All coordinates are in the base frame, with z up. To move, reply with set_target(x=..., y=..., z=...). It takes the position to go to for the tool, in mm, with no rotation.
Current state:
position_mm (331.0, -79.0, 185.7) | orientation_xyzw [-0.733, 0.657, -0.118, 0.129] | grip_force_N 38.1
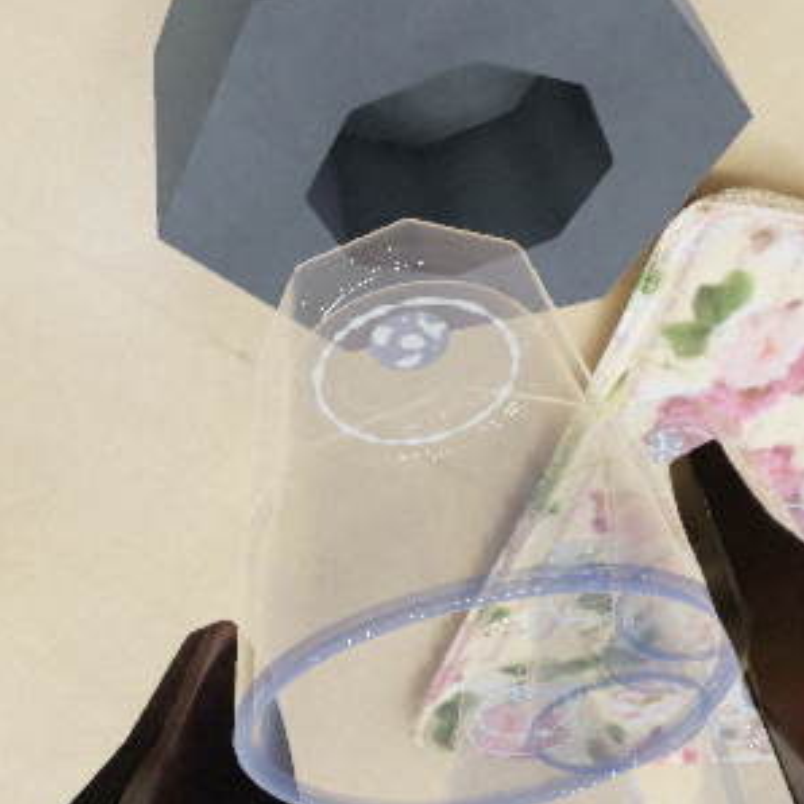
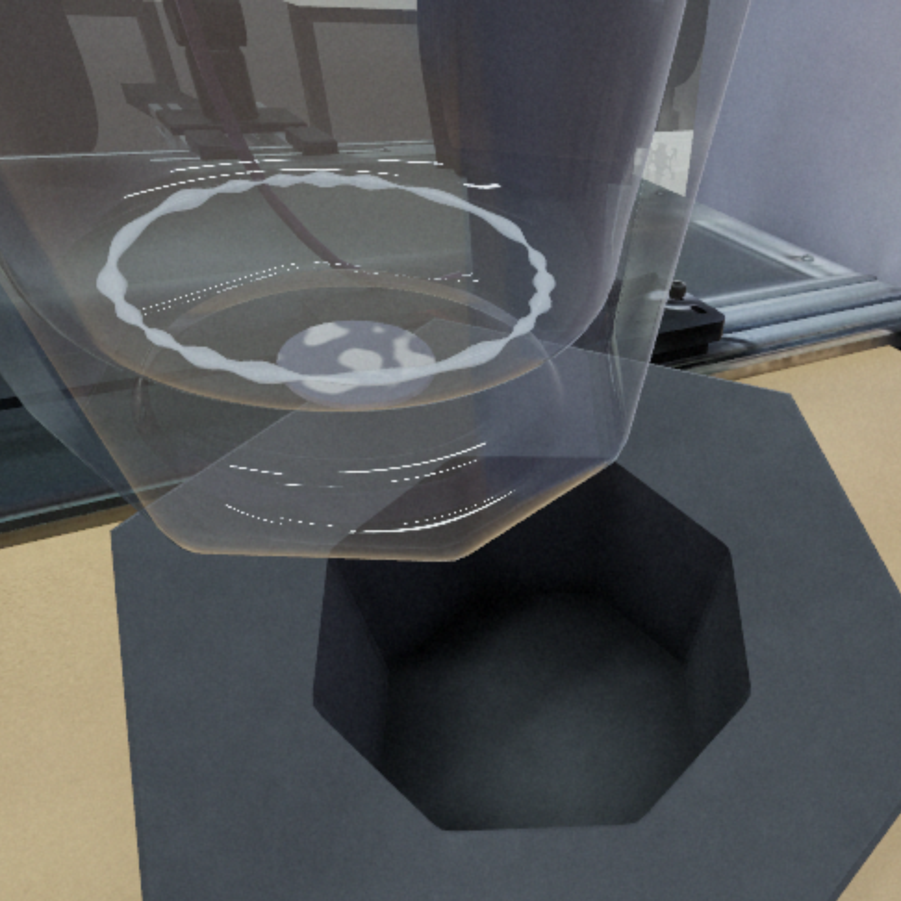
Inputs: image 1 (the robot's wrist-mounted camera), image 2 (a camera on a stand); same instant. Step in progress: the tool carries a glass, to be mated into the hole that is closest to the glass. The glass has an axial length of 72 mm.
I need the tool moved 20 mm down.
set_target(x=331.0, y=-79.0, z=165.7)
